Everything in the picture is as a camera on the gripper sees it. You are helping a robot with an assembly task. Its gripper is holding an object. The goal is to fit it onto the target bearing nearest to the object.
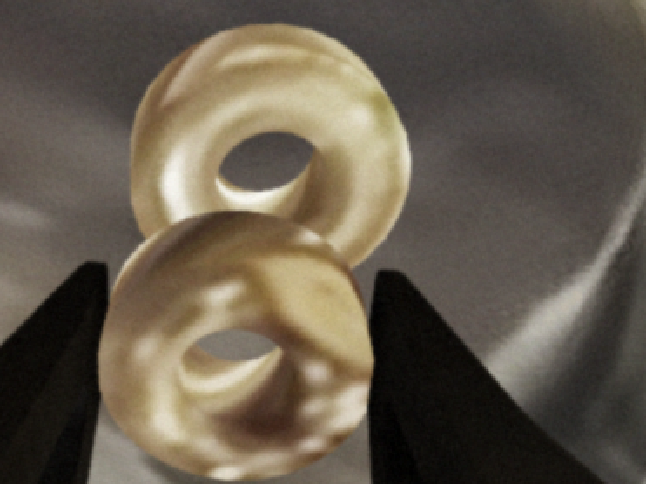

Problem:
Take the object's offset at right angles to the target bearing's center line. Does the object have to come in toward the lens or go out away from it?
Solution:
in

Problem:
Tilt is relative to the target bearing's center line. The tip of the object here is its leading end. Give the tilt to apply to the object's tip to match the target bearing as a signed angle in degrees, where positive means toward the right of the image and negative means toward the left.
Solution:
-8°

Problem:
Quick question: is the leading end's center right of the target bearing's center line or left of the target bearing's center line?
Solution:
left

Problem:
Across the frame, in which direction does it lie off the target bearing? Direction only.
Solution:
left

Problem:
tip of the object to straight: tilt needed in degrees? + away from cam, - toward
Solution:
-2°
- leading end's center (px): [237, 319]
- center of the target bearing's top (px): [272, 181]
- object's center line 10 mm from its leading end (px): [234, 375]
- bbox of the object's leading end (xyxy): [110, 211, 365, 418]
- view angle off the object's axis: 40°
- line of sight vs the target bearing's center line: 33°
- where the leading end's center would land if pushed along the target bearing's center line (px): [228, 263]
